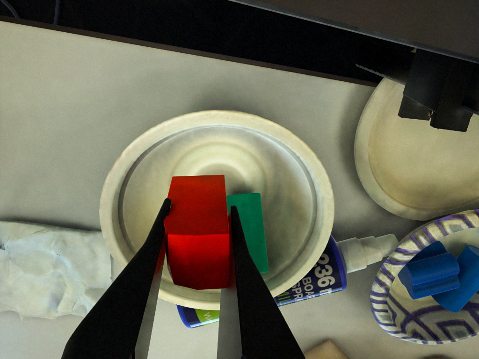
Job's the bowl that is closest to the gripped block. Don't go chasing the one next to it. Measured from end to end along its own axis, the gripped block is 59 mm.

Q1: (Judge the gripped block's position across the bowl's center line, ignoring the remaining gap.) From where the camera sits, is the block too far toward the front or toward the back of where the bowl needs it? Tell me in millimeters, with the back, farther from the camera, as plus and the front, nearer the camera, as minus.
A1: -31.4 mm
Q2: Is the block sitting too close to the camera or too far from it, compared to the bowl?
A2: Too close
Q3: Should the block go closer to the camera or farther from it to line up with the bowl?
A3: Farther
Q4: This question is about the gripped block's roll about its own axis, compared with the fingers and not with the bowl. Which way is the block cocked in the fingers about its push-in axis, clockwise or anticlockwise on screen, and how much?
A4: anticlockwise, 10°
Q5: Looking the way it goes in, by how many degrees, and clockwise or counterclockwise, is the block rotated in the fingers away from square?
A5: It's rotated 10° counterclockwise away from square.
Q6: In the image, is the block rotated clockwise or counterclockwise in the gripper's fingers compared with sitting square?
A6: counterclockwise
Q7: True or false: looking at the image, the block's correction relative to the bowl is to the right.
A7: True
